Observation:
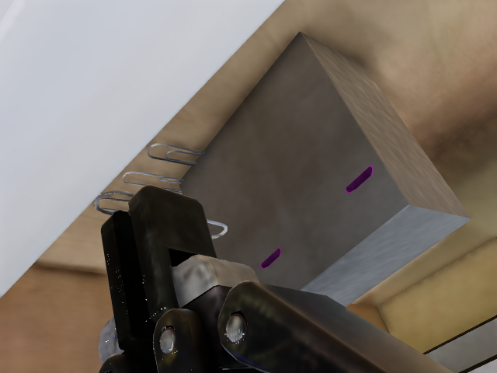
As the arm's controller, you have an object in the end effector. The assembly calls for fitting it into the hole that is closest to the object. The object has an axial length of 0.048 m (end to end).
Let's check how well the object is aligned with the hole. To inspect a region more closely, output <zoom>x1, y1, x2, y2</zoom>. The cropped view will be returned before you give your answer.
<zoom>180, 150, 360, 330</zoom>
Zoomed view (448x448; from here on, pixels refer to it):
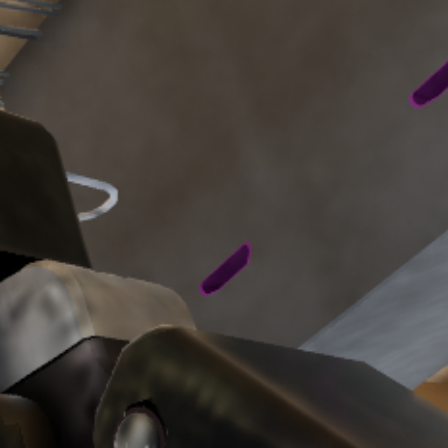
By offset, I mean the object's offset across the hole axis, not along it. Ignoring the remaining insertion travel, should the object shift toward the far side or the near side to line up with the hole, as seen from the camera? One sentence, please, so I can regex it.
It should shift toward the far side.
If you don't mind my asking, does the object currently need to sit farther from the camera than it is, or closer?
farther
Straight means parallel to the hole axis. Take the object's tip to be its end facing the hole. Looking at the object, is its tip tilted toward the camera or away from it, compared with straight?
away
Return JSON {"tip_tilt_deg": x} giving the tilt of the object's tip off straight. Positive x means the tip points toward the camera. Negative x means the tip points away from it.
{"tip_tilt_deg": -7}
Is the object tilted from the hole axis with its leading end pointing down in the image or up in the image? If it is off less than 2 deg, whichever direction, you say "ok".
down
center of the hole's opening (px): (226, 271)
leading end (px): (107, 209)
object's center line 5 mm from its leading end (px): (81, 201)
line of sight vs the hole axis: 46 deg
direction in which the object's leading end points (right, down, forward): [0.66, 0.26, 0.71]
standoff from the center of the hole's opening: 28 mm
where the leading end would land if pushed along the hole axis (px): (256, 223)
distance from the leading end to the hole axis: 9 mm
